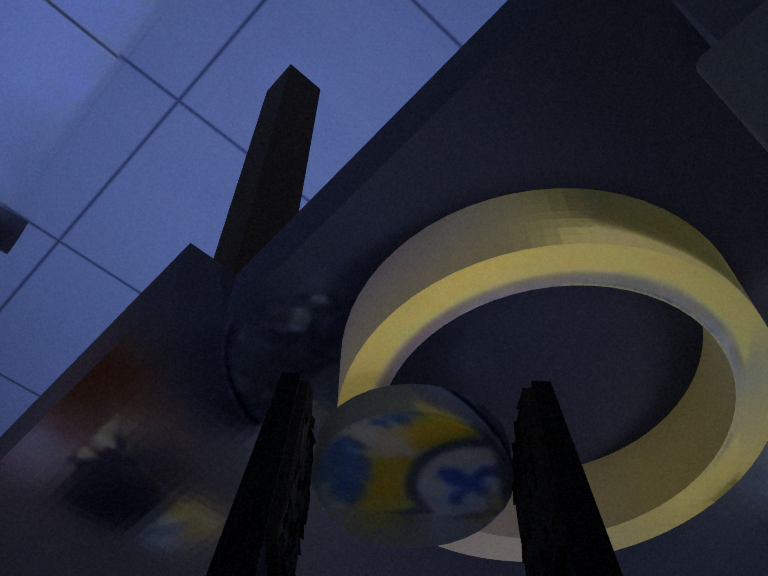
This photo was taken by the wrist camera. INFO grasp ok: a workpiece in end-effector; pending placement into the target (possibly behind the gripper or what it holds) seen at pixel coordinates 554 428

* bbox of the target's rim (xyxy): [380, 286, 734, 537]
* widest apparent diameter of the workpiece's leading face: 189 px
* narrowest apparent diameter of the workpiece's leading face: 131 px
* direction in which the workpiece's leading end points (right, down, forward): [0.03, -0.58, 0.81]
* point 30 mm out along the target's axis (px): (581, 536)
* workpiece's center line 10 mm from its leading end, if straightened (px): (413, 483)
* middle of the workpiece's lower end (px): (412, 449)
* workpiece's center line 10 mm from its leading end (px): (412, 483)
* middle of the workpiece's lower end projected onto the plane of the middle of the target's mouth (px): (411, 433)
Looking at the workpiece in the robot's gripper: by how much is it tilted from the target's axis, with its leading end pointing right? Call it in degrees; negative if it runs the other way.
2
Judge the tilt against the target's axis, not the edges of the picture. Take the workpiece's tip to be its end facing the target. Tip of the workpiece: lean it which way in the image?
Left
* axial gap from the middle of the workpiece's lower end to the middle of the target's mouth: 5.0 mm
